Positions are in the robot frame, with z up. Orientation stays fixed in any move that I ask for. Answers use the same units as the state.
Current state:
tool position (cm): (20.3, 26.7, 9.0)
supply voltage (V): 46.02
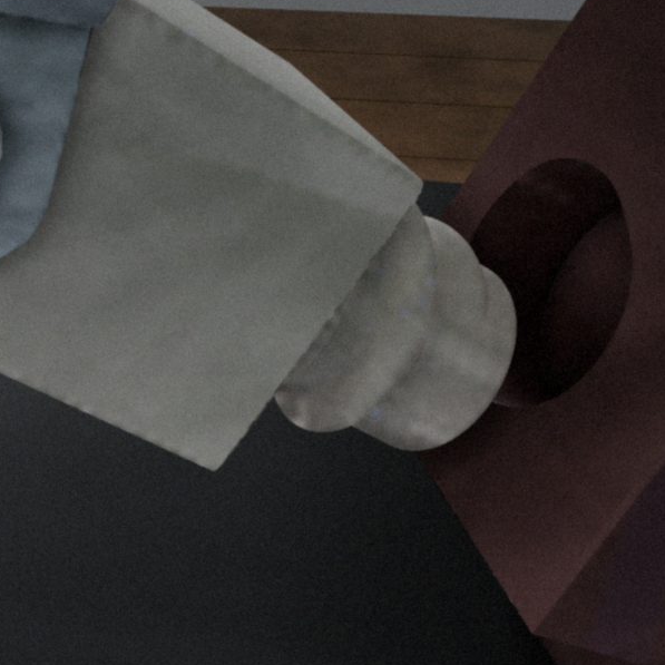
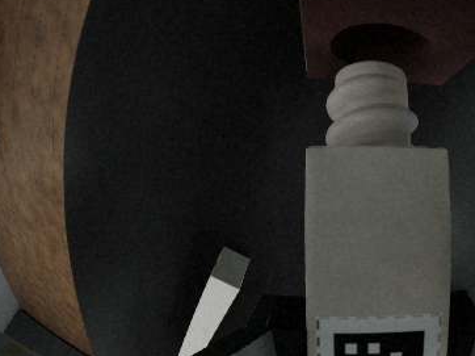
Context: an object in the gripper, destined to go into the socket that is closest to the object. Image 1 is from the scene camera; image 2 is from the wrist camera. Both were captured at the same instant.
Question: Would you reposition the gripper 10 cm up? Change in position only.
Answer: (0.0, 0.0, 10.0)
